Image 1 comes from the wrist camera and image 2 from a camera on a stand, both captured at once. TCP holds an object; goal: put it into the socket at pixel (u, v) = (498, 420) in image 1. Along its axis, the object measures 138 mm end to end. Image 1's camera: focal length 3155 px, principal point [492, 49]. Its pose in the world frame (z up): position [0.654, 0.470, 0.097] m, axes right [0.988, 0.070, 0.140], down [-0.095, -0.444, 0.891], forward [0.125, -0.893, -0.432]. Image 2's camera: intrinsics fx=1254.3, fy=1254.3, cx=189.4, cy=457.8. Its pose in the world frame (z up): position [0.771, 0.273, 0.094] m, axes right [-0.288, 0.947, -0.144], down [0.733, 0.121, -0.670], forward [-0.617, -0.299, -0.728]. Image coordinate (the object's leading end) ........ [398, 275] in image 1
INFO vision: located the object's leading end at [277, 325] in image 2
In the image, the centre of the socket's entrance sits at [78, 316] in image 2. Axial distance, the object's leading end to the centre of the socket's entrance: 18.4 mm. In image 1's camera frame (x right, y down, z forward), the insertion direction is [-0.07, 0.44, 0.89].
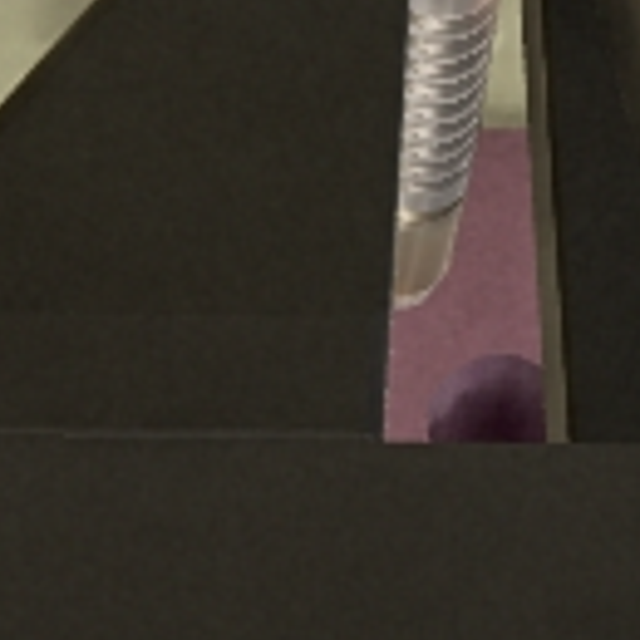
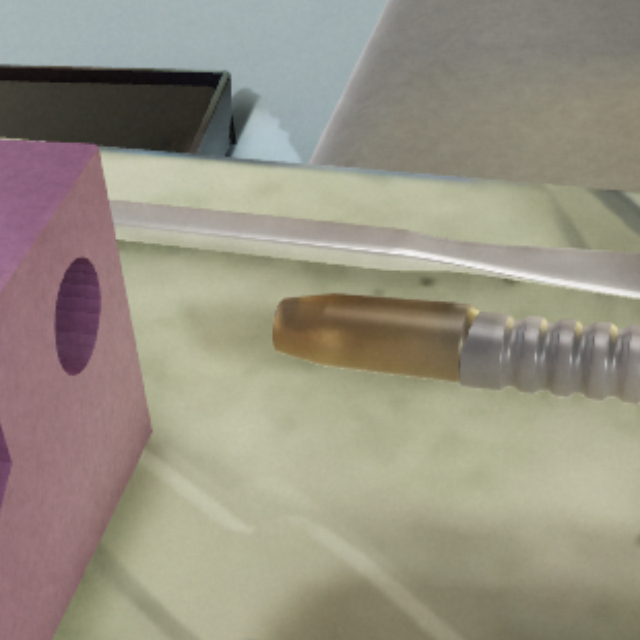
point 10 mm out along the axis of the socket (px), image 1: [507, 378]
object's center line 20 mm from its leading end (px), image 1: [413, 173]
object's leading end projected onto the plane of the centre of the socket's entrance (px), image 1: [389, 359]
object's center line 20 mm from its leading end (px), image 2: [469, 342]

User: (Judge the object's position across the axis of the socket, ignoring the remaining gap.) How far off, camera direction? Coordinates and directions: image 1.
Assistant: 3.8 mm too far from the camera.

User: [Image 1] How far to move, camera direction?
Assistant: 3.8 mm toward the camera.
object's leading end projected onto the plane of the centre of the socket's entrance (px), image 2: [116, 310]
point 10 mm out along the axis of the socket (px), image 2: [170, 325]
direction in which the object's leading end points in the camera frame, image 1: [-0.08, 0.44, 0.90]
